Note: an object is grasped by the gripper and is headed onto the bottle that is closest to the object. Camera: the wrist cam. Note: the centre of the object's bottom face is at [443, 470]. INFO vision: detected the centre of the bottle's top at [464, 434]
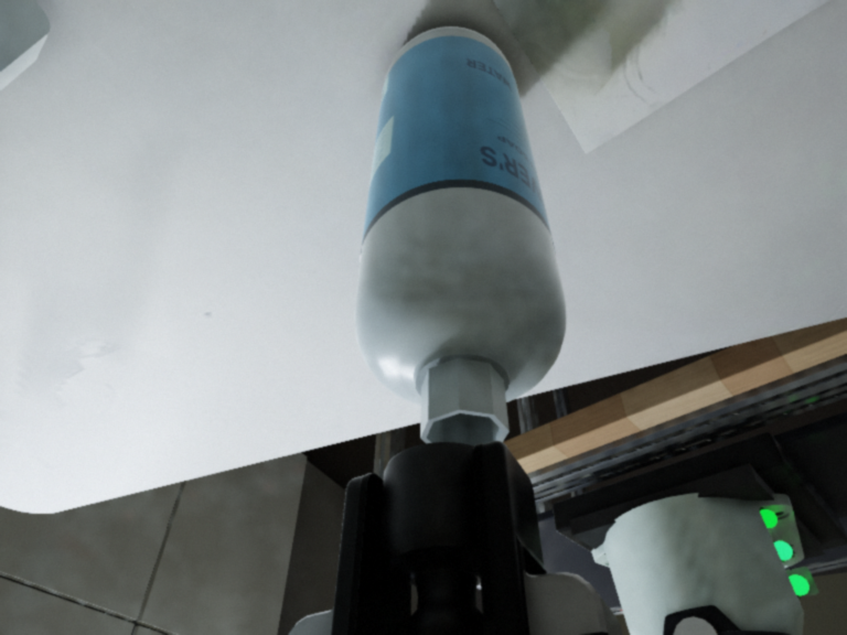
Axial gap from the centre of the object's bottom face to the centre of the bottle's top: 12.2 mm
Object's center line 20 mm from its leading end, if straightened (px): [444, 557]
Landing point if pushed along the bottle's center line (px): [442, 426]
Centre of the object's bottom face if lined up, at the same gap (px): [466, 478]

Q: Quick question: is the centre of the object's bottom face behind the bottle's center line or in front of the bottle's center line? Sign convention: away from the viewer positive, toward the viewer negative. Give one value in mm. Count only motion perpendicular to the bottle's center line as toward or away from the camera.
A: -4.2

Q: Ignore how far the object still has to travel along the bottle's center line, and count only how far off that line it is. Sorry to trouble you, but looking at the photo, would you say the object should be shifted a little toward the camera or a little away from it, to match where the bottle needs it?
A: away

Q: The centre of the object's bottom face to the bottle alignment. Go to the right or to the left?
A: Right

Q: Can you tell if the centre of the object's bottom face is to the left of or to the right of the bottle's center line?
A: Left
